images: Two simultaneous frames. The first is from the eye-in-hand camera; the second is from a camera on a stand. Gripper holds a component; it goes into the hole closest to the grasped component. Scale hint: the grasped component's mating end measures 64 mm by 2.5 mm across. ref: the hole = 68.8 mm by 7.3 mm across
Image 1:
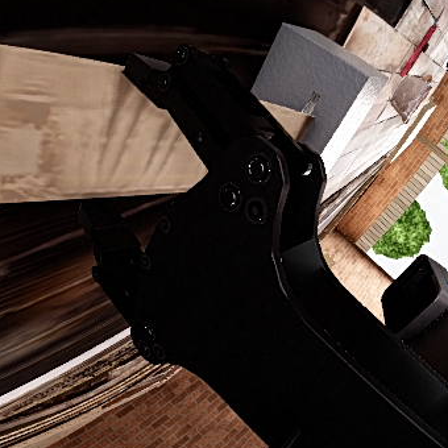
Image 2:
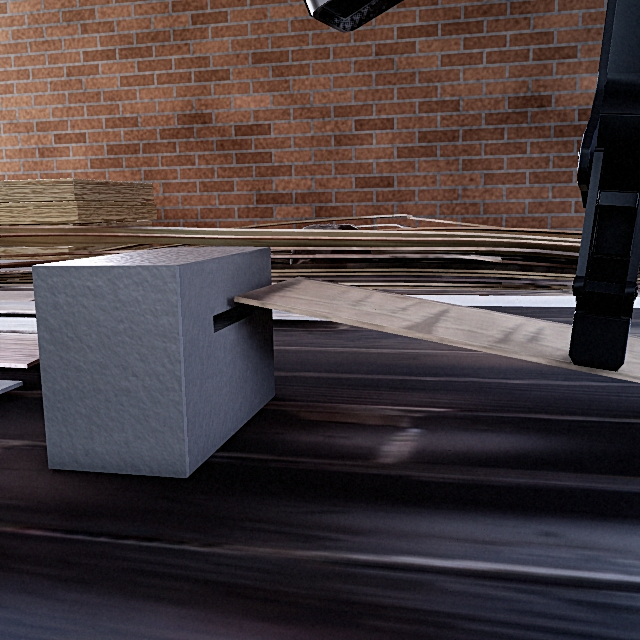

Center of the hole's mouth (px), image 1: (296, 130)
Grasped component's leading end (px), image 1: (292, 152)
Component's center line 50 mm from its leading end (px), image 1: (252, 148)
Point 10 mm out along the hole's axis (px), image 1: (289, 132)
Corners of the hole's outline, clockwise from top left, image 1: (313, 90), (320, 96), (280, 165), (274, 160)
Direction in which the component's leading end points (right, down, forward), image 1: [0.61, -0.01, 0.79]
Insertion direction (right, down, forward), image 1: [0.61, -0.24, 0.75]
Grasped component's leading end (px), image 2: (269, 287)
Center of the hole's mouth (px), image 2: (240, 312)
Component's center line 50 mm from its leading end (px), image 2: (368, 306)
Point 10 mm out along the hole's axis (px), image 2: (261, 312)
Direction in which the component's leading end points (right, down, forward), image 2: [-0.91, -0.18, 0.38]
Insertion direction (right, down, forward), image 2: [-0.98, -0.02, 0.22]
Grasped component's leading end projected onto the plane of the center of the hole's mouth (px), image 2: (247, 287)
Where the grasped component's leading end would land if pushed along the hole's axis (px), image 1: (299, 149)
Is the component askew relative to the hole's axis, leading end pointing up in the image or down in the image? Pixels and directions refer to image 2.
Up
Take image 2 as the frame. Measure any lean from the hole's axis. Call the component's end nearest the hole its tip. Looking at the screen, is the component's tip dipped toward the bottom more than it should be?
No
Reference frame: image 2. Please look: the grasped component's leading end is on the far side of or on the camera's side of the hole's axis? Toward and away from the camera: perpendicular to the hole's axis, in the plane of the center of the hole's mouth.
Far side
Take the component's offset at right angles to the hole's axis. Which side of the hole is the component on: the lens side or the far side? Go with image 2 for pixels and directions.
the far side
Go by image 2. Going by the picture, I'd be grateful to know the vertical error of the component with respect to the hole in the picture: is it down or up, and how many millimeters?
Up, 11.7 mm
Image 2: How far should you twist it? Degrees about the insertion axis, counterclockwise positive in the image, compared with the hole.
-3
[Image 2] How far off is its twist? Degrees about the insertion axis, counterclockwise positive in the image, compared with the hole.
+3
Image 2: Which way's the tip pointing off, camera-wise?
Away from the camera.
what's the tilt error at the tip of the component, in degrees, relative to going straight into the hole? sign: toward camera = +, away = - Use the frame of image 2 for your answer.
-10°
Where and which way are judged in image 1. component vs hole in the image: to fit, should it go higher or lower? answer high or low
high
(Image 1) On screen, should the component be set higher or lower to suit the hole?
higher
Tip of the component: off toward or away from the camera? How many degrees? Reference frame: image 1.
Away, 4°
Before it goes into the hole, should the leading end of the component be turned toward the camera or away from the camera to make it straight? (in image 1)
toward
